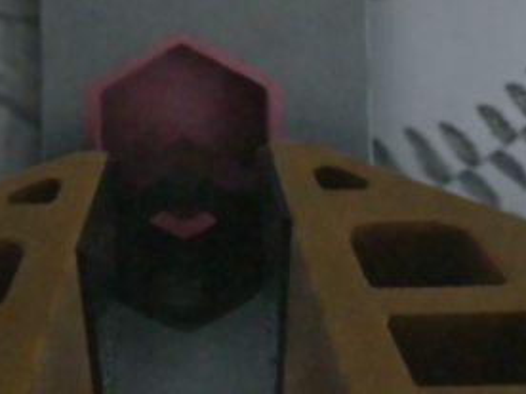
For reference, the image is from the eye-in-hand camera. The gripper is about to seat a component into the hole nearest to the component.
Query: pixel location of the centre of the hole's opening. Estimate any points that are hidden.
(183, 141)
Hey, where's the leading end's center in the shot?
(185, 211)
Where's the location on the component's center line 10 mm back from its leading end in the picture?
(184, 251)
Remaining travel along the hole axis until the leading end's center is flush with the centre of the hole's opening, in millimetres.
Hard to tell from nearly end-on: roughly 0 to 7 mm. A side view would help.
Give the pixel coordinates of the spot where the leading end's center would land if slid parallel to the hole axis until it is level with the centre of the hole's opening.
(185, 208)
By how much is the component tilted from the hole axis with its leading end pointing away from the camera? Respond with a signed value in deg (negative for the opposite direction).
-6.8
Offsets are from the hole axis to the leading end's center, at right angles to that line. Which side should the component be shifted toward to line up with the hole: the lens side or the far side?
the lens side
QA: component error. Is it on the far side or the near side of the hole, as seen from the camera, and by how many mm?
Far side, 8.3 mm
